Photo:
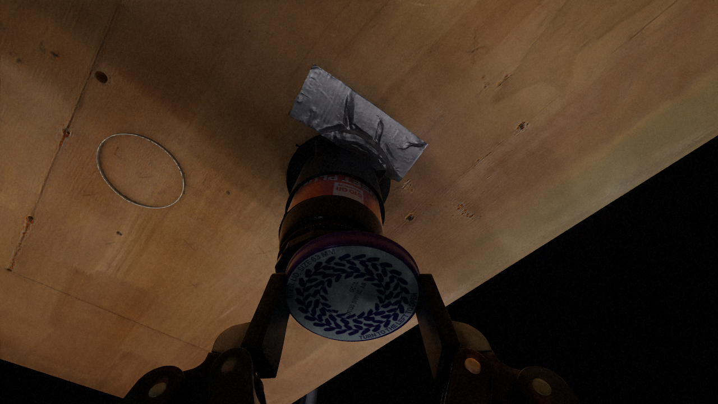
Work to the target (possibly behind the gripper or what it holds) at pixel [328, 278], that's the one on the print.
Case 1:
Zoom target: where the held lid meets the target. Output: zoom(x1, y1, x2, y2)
zoom(260, 130, 520, 390)
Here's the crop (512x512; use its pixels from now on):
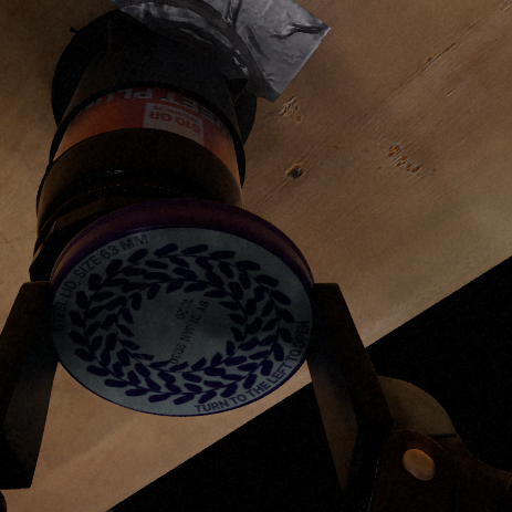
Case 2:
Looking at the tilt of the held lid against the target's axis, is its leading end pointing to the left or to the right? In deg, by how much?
right, 0.9 degrees
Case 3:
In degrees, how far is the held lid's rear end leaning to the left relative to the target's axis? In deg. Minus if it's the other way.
0.9
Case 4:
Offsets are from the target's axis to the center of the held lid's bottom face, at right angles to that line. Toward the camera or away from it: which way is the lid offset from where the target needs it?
Toward
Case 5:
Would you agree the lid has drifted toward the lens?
Yes
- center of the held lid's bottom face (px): (182, 306)
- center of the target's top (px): (133, 292)
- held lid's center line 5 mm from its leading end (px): (182, 322)
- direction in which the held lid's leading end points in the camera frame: [-0.01, -0.46, 0.89]
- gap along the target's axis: 13.9 mm
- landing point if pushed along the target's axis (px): (182, 268)
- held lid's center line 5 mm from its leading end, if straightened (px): (182, 322)
